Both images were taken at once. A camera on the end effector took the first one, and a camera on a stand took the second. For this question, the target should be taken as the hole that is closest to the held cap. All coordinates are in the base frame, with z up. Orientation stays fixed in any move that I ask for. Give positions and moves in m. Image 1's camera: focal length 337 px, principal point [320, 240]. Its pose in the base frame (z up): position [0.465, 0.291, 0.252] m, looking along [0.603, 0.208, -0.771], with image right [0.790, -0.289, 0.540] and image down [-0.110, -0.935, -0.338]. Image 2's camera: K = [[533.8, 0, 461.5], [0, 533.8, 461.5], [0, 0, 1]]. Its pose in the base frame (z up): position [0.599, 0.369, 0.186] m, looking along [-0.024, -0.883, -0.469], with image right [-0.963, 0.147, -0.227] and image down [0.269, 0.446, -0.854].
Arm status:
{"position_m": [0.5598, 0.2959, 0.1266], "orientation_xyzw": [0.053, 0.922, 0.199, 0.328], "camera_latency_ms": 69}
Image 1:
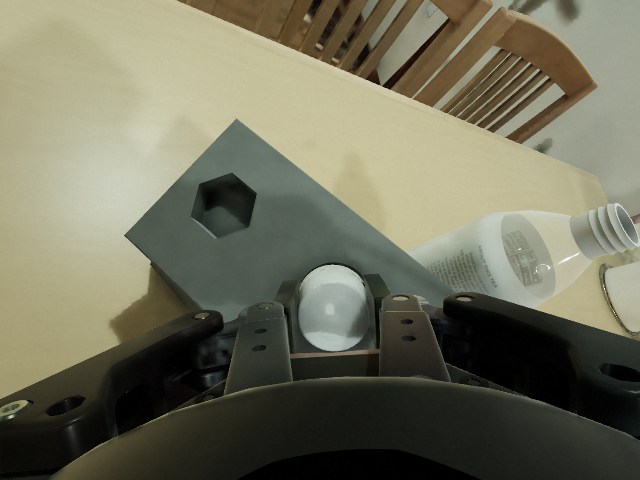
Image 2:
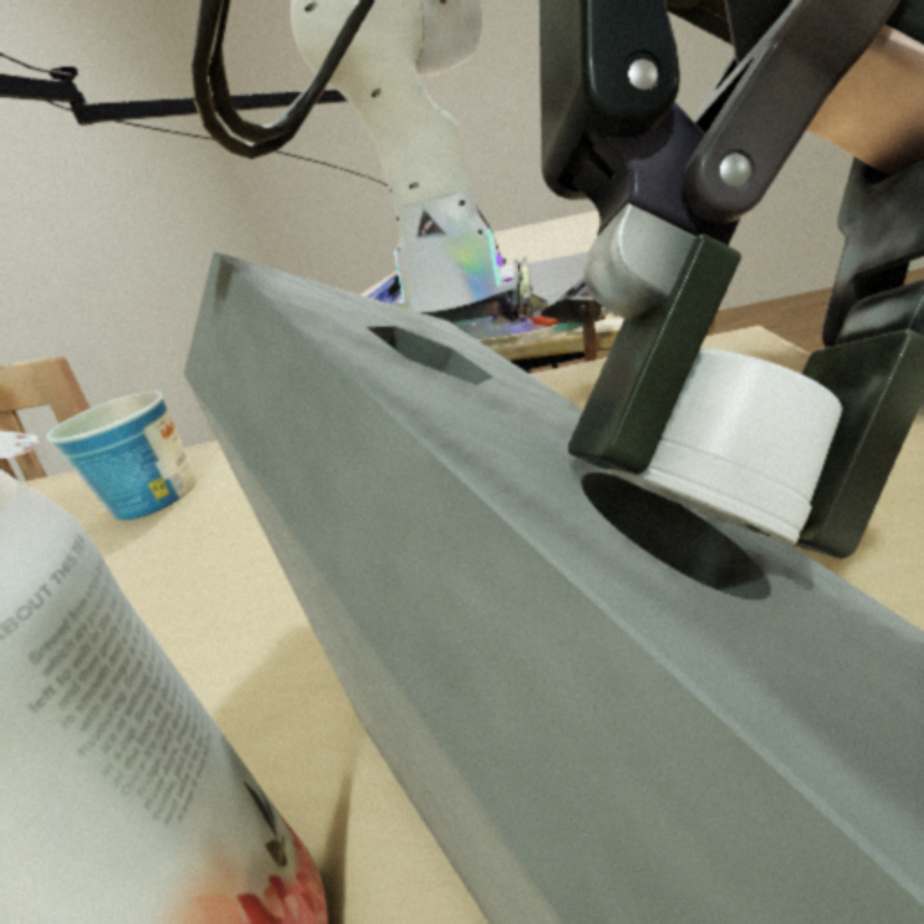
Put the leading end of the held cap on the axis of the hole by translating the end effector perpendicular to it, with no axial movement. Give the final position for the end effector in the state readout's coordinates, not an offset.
[0.5601, 0.2956, 0.1269]
